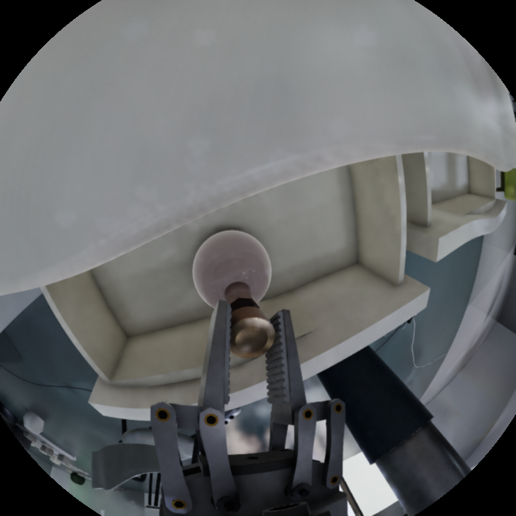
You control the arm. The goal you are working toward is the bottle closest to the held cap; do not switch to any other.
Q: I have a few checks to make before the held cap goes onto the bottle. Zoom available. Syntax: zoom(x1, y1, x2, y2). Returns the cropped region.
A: zoom(200, 270, 300, 370)
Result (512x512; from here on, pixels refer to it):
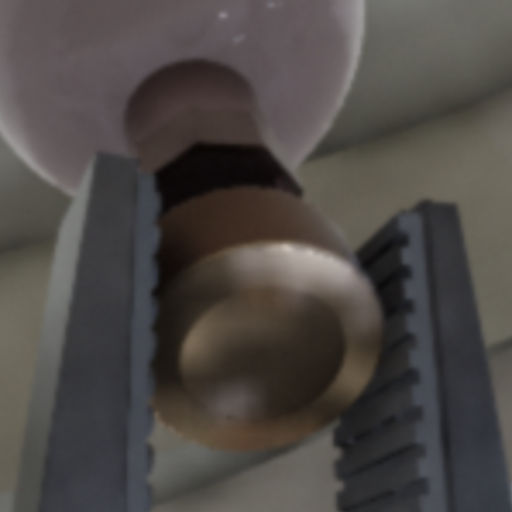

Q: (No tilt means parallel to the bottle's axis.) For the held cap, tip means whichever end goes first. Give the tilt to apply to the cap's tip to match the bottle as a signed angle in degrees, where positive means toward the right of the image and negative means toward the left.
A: +2.6°

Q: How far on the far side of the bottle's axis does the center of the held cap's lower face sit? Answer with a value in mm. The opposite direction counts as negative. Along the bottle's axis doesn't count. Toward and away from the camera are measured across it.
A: -0.5

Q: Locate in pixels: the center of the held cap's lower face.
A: (236, 289)

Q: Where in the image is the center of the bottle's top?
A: (218, 214)

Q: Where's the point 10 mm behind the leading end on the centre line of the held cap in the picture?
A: (254, 334)

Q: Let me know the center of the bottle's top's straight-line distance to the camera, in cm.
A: 14.7 cm

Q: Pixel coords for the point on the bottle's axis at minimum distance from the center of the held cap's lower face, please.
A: (241, 291)

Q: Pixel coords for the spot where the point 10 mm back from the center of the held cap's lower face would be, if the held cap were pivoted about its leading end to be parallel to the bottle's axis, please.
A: (251, 341)

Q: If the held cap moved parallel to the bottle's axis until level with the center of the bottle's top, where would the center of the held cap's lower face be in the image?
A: (214, 211)
